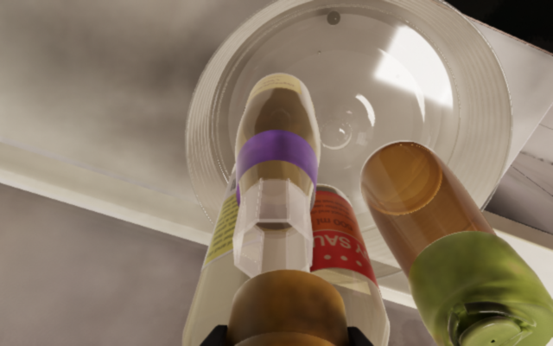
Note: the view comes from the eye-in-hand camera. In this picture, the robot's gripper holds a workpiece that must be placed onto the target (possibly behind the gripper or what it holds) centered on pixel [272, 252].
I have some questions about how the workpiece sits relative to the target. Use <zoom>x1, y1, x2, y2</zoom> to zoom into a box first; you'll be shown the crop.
<zoom>200, 166, 380, 346</zoom>
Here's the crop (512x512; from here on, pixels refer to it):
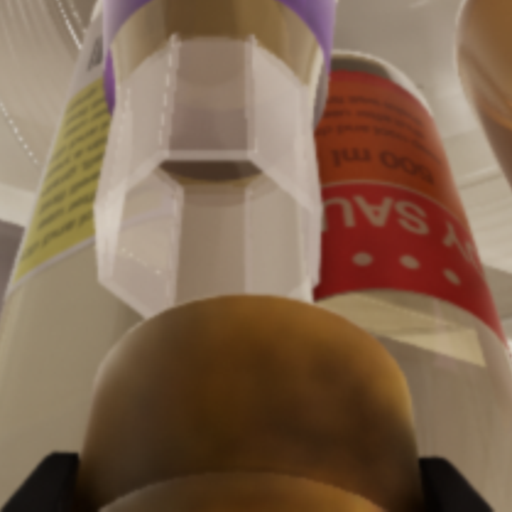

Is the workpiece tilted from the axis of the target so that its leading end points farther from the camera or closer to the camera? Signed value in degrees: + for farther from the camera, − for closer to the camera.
-5

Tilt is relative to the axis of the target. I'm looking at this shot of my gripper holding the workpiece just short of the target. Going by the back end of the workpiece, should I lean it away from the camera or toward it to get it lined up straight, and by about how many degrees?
Toward the camera, 5°

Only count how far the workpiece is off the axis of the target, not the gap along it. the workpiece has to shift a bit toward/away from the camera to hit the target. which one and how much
toward, 8.1 mm

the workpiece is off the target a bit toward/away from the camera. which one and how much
away, 8.1 mm
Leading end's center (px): (250, 405)
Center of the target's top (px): (207, 246)
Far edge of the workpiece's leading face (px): (247, 505)
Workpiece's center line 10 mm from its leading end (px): (249, 489)
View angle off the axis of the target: 38°
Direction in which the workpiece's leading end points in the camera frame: [0.04, -0.51, 0.86]
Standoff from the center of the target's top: 16.5 mm
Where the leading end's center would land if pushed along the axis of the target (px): (249, 301)
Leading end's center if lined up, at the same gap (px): (203, 345)
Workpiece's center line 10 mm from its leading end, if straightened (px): (250, 482)
